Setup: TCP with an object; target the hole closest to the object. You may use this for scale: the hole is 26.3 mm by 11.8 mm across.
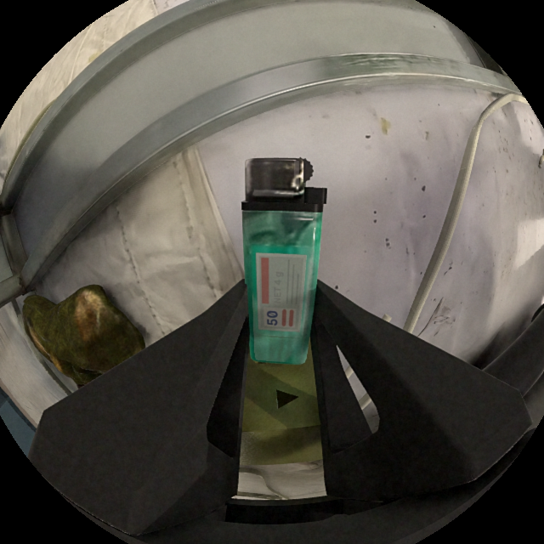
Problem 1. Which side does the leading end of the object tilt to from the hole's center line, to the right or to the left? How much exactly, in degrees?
4.2 degrees left
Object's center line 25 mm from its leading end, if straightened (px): (274, 308)

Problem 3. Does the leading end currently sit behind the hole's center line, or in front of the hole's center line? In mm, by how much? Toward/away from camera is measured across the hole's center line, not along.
7 mm in front

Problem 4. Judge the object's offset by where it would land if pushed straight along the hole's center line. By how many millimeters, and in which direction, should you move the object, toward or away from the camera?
7 mm away from the camera
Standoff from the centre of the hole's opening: 5 mm
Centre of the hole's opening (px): (280, 354)
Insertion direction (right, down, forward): [0.07, 0.94, 0.32]

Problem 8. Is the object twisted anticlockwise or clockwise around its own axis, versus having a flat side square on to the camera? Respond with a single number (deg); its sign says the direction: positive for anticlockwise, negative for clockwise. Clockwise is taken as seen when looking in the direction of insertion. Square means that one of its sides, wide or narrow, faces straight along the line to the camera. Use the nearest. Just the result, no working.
-3.3

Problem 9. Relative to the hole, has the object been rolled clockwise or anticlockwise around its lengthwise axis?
Clockwise

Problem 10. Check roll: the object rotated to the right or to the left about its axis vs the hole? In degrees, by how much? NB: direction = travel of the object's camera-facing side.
8.1 degrees left

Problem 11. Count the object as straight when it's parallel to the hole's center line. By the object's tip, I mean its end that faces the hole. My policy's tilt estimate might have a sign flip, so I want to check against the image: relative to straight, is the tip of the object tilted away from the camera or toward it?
The tip is tilted away from the camera.

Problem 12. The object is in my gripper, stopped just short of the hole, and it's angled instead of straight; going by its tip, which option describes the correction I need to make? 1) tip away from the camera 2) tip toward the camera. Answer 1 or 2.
2
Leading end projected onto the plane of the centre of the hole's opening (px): (279, 363)
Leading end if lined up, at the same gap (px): (279, 346)

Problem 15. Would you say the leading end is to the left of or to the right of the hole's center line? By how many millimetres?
1 mm left

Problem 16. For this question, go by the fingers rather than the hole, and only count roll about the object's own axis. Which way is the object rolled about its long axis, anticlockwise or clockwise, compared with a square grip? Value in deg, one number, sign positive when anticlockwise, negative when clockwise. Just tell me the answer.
-6.7
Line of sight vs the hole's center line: 48.8 degrees
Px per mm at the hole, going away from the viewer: 1.3
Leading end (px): (278, 355)
